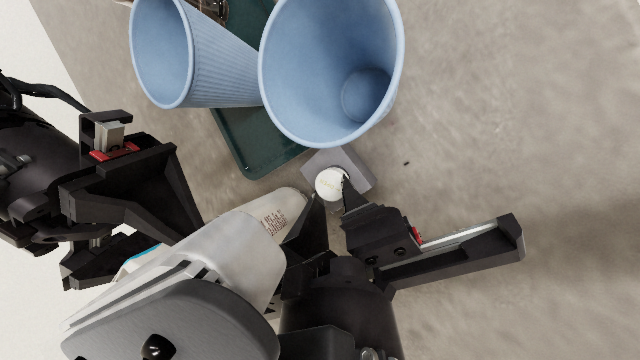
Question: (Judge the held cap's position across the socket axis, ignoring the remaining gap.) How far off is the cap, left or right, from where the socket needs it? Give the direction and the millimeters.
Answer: 3.2 mm right
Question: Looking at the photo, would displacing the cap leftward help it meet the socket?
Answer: Yes
